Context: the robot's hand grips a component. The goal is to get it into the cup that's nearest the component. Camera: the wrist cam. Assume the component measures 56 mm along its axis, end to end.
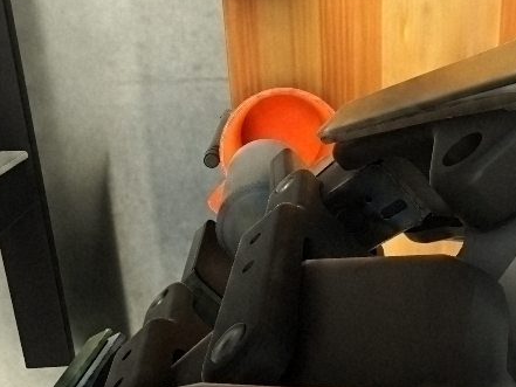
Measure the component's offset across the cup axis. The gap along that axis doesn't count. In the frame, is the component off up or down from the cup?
up

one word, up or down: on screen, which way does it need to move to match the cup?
down

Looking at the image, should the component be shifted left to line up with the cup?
No
